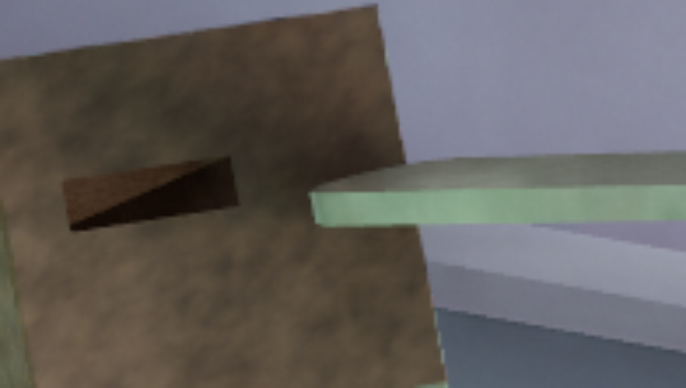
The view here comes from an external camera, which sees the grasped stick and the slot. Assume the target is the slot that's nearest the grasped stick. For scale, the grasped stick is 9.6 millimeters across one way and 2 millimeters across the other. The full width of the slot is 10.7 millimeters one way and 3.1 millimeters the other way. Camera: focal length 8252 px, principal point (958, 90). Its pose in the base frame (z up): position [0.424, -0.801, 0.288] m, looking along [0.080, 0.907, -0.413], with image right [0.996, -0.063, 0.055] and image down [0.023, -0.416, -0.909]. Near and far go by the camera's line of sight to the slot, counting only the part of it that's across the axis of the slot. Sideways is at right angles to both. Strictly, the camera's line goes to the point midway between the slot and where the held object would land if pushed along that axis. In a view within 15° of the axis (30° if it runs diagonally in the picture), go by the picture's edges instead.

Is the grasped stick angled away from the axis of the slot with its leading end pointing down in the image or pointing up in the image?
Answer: Up

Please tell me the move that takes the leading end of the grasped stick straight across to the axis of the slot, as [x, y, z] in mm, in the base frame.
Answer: [-11.9, -3.9, 1.6]

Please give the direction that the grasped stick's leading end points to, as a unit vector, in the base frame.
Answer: [-0.47, 0.79, -0.40]

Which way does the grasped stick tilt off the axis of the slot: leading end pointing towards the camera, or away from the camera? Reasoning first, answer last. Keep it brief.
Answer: Leading end at (353, 192)
30 mm back along its center line: (605, 186)
If it were straight, that would be at (530, 120)
The difference has a component of 46.6 px away from the camera
At about 16.2 px/mm, that's 46.6 / 16.2 = 2.9 mm
Its rear end leans asin(2.9 / 30) = 6° that way, so its leading end points towards the camera
=> Towards

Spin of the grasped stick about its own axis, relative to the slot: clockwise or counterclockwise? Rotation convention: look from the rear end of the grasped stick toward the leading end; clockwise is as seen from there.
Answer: Counterclockwise

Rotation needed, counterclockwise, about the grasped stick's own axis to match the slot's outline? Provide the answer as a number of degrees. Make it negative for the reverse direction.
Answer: -5

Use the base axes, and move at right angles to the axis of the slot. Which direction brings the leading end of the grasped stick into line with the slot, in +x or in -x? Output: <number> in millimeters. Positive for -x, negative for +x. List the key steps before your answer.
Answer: Move down in the image ≈ -4.7 mm, along [0.41, -0.39, -0.82]
Move away from the camera ≈ -11.7 mm, along [0.85, 0.49, 0.20]
x: -4.7 × 0.41 + -11.7 × 0.85 = -11.9 mm
=> +11.9

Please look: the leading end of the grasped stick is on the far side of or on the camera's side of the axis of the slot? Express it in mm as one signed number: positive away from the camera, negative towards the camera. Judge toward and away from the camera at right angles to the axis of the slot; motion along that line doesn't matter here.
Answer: +11.7

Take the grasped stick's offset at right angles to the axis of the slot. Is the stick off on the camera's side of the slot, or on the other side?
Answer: the other side

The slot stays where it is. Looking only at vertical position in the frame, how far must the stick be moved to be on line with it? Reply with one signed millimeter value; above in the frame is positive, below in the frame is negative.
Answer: +4.7 mm

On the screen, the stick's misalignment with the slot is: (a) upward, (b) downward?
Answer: (b) downward

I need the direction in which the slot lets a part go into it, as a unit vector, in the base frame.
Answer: [-0.32, 0.78, -0.53]
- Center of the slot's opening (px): (150, 193)
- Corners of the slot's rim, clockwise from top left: (61, 180), (230, 155), (239, 206), (70, 232)
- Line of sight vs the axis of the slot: 20 deg
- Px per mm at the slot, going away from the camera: 15.8

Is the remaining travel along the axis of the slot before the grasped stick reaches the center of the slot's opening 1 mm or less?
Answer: Yes
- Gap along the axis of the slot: 0.5 mm
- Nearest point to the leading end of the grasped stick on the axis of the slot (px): (153, 192)
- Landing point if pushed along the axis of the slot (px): (350, 193)
